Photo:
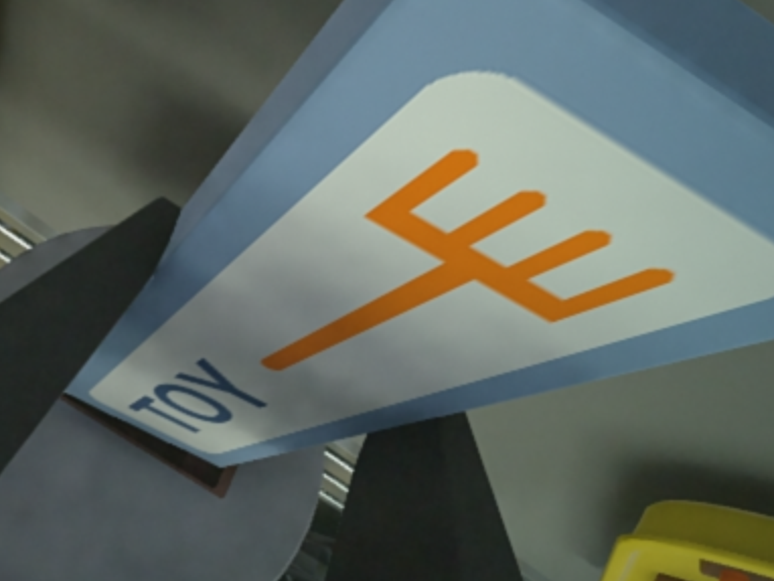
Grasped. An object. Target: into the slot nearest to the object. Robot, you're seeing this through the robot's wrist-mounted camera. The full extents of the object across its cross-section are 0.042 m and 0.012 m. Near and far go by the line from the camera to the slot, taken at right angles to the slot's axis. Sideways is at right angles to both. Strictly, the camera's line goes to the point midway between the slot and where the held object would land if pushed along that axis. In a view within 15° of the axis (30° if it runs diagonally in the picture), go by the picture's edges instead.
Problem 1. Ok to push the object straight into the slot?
No. Roll the object 6° clockwise, as seen from its tail end. Then slide it straight in.

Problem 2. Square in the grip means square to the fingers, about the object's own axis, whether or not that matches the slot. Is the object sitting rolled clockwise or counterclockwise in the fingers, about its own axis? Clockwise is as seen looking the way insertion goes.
counterclockwise

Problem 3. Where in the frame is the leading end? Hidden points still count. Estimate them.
(150, 405)

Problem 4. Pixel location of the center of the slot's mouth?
(147, 409)

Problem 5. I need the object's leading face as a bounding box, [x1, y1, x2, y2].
[56, 341, 237, 468]

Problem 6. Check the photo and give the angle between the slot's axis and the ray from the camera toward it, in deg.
20

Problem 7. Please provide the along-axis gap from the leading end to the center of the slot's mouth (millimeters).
3.4

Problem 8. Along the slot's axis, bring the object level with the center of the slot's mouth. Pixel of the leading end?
(146, 408)

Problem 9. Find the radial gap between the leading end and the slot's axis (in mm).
0.5
